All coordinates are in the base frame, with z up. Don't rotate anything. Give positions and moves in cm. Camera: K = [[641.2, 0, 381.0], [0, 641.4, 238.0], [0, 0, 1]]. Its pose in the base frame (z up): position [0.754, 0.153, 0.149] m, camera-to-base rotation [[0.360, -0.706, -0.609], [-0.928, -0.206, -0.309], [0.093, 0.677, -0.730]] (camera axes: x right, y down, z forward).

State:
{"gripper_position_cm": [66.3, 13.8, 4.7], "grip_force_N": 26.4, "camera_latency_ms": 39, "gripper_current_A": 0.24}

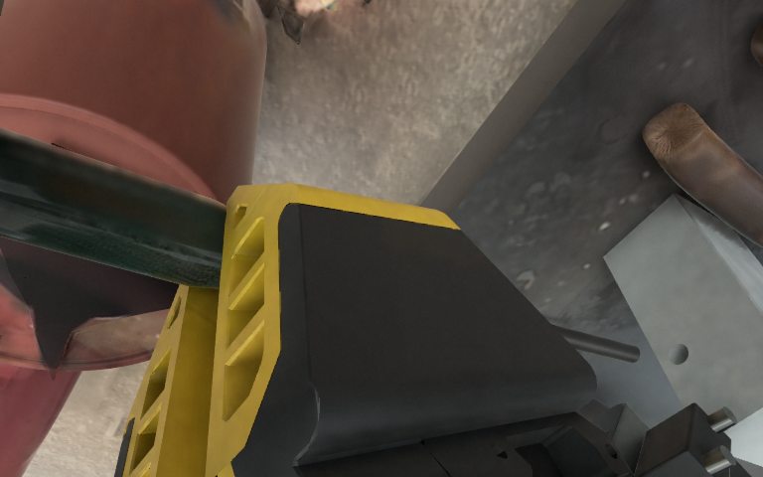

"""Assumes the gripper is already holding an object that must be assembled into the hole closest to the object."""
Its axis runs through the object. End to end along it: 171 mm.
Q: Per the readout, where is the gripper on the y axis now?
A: 13.8

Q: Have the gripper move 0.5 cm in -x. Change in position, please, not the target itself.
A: [-0.5, 0.0, 0.0]
